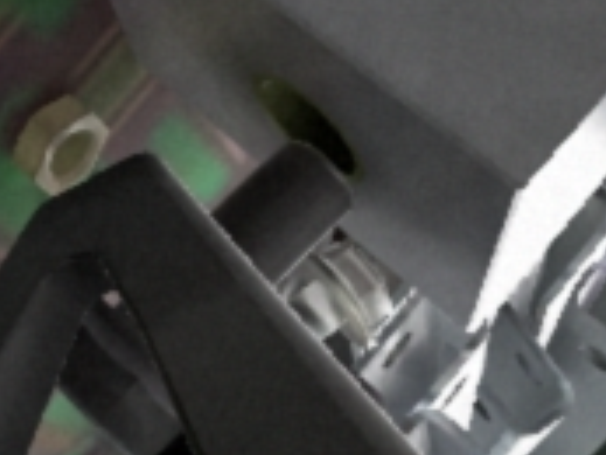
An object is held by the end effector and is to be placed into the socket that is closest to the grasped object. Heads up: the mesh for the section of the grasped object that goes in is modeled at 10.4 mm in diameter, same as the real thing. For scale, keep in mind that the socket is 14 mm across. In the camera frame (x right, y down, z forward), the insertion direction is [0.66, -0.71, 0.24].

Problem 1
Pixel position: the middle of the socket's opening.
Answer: (307, 128)
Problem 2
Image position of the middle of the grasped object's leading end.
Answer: (325, 168)
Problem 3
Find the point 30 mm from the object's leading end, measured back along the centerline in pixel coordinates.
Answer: (123, 366)
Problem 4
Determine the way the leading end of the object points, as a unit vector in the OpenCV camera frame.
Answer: [0.70, -0.69, 0.18]
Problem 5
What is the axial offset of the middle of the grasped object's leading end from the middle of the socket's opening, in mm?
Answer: 2 mm
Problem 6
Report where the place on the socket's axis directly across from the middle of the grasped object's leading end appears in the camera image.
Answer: (295, 141)
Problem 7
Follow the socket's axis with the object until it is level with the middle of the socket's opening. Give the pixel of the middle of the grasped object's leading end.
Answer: (337, 156)
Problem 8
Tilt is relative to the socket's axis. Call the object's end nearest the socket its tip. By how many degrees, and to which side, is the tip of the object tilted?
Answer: 2° to the right
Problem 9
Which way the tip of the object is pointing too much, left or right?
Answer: It points too much to the right.
